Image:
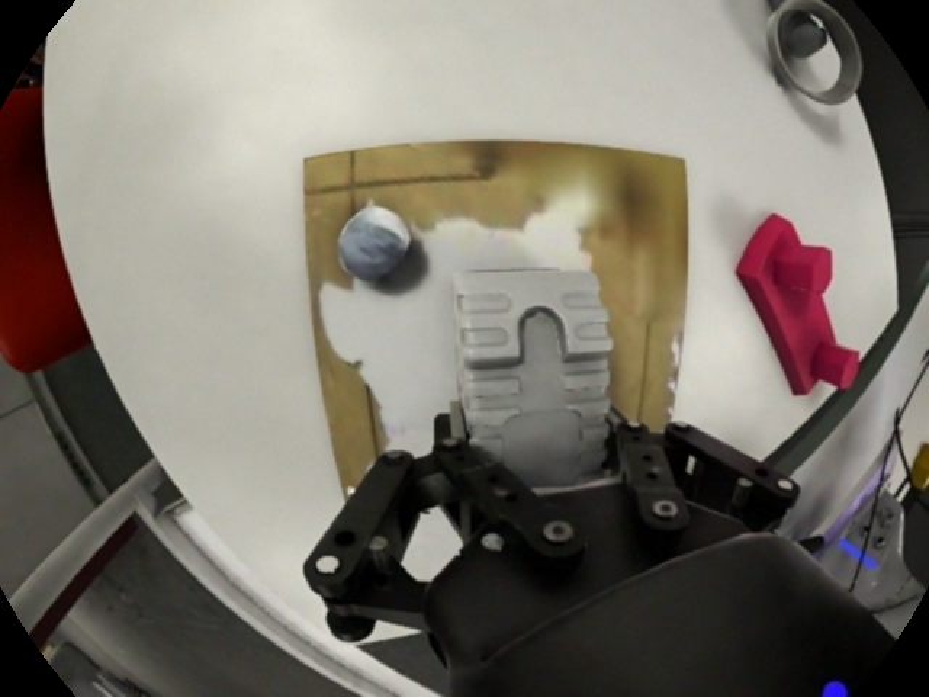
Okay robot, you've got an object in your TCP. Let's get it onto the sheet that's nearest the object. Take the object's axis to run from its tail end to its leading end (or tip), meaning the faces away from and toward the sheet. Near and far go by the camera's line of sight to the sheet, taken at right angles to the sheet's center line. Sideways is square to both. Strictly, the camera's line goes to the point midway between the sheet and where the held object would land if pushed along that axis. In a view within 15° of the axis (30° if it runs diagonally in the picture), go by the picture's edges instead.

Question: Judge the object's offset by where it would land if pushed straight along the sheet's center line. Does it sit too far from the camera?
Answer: No.
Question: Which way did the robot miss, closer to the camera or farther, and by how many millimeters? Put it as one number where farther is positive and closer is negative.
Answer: -11 mm
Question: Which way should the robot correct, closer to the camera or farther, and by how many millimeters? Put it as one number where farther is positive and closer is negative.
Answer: +11 mm
